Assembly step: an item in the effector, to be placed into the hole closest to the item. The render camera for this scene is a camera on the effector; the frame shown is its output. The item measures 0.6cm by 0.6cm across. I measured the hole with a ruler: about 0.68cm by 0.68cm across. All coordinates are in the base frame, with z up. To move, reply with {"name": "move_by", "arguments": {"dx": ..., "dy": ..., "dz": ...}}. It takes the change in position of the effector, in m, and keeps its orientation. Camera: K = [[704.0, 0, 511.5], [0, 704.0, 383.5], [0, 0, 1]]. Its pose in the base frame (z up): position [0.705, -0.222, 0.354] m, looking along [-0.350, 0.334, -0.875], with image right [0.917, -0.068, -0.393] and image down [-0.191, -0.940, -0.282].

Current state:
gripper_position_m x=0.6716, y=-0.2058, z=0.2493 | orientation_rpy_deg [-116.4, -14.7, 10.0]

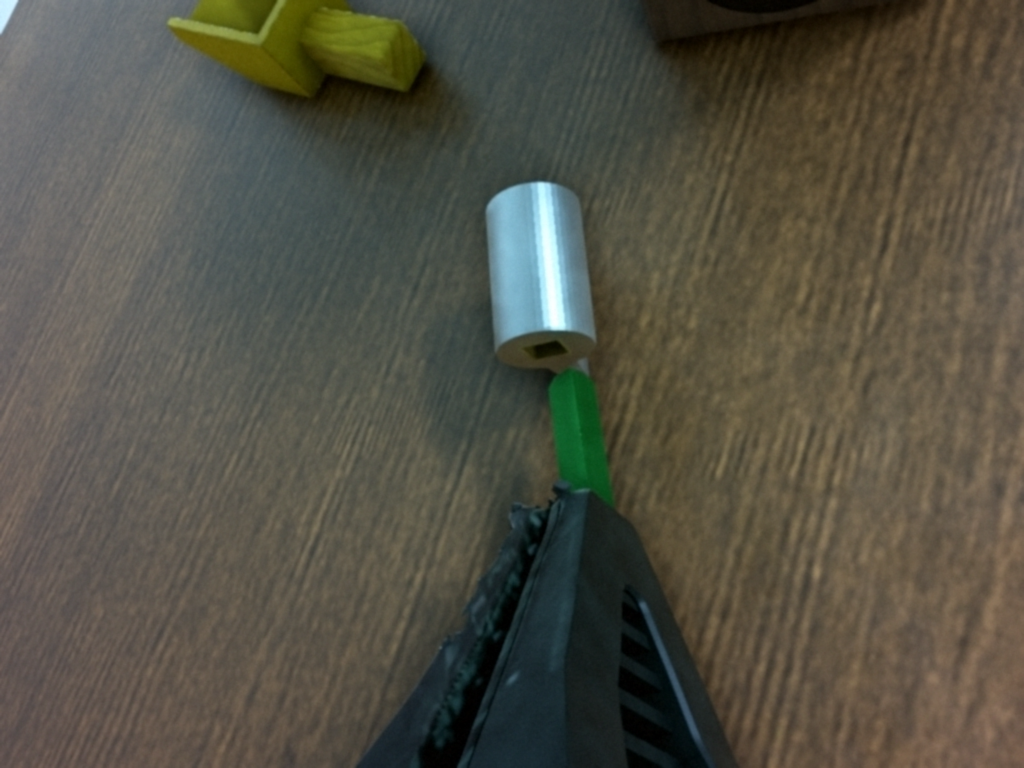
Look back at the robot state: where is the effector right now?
x=0.6716, y=-0.2058, z=0.2493
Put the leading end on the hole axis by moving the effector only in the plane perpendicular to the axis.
{"name": "move_by", "arguments": {"dx": -0.0037, "dy": 0.0000, "dz": 0.0010}}
